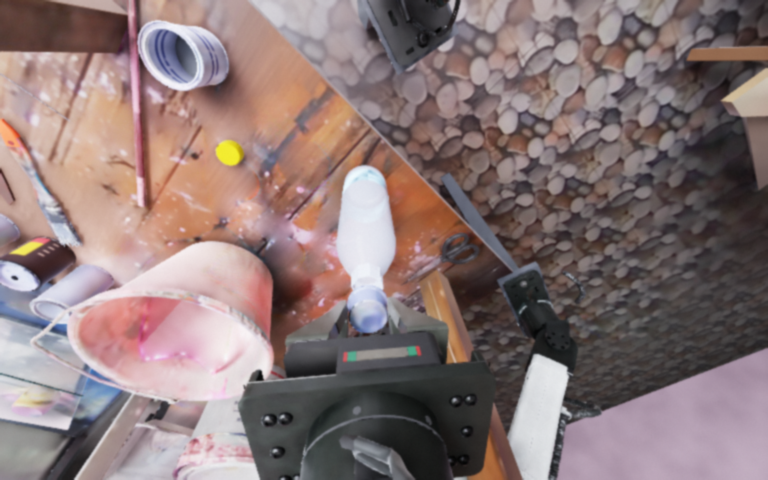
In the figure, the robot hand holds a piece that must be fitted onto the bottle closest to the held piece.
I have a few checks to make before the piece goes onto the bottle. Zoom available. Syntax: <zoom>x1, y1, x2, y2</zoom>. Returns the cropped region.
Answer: <zoom>320, 250, 420, 350</zoom>
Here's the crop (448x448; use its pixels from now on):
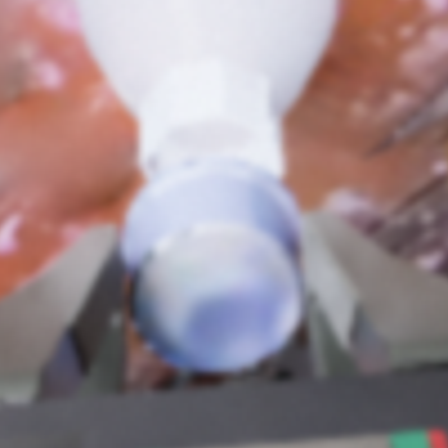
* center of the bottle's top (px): (211, 166)
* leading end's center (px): (213, 236)
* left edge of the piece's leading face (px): (123, 240)
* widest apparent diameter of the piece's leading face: 180 px
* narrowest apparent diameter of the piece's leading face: 154 px
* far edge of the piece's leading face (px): (215, 311)
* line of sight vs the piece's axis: 33°
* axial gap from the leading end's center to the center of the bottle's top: 12 mm
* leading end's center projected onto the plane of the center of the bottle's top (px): (212, 187)
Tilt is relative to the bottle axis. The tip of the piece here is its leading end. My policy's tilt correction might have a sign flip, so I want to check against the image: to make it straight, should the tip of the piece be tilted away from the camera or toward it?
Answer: The tip should be tilted toward the camera.
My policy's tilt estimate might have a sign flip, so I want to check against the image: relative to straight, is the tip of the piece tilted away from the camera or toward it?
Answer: The tip is tilted away from the camera.
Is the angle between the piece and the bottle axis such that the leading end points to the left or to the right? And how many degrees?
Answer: left, 1°
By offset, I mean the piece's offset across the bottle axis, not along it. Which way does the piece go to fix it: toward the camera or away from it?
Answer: Toward the camera, 6 mm.
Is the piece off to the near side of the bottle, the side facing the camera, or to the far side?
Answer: far
